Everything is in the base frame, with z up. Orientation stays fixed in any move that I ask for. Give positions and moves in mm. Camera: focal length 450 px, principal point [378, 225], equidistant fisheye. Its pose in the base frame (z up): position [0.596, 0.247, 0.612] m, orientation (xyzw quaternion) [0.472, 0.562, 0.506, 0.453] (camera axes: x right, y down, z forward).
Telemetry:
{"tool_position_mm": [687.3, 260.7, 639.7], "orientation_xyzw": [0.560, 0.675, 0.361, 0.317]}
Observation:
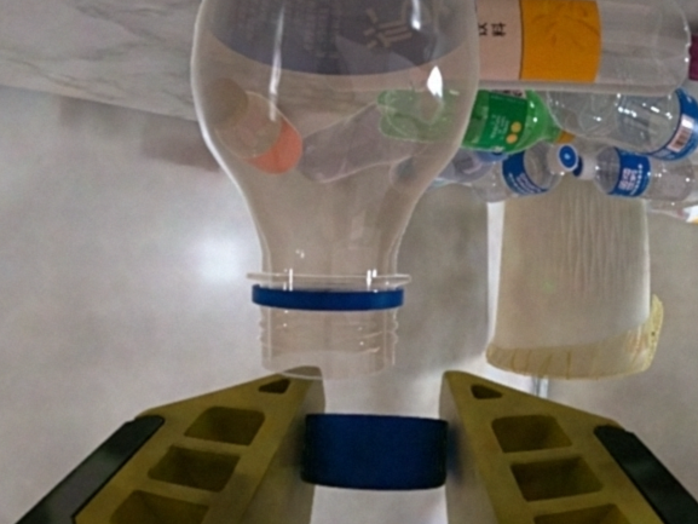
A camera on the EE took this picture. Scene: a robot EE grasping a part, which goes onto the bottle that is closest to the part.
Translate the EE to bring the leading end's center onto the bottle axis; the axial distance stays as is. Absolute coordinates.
[689.3, 251.9, 639.7]

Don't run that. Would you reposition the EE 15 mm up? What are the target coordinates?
[687.3, 260.7, 654.7]
